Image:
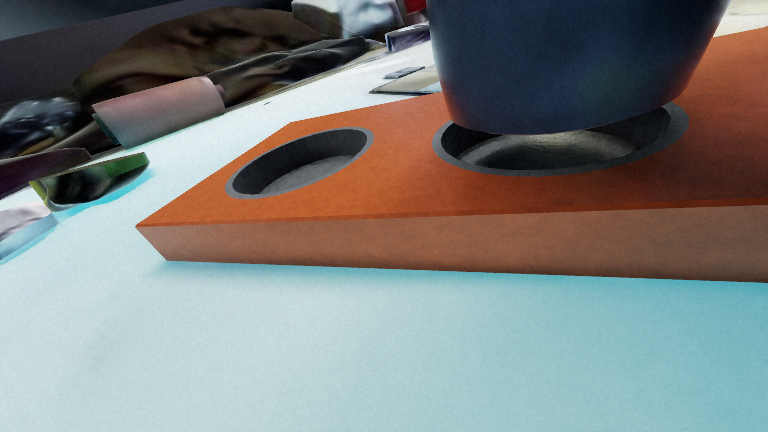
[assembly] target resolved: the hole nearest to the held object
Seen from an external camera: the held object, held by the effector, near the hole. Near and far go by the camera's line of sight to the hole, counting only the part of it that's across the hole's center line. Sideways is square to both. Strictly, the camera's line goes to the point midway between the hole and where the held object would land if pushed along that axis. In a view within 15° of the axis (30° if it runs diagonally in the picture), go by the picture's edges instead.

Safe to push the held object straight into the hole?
Not yet. Move the held object 1.5 mm left and 1.8 mm farther from the camera. Then guide it straight in.
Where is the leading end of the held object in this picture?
(546, 101)
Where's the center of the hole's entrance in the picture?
(537, 123)
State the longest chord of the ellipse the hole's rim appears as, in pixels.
231
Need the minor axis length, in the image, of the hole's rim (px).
75
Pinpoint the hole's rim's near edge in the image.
(533, 170)
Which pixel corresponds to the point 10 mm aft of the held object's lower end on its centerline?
(550, 48)
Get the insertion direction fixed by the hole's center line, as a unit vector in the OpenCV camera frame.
[0.25, 0.80, 0.55]
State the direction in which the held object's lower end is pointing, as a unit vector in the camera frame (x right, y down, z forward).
[0.25, 0.80, 0.55]
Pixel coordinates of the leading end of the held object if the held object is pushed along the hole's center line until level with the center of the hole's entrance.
(544, 125)
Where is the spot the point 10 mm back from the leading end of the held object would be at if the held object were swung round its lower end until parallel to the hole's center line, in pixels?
(550, 48)
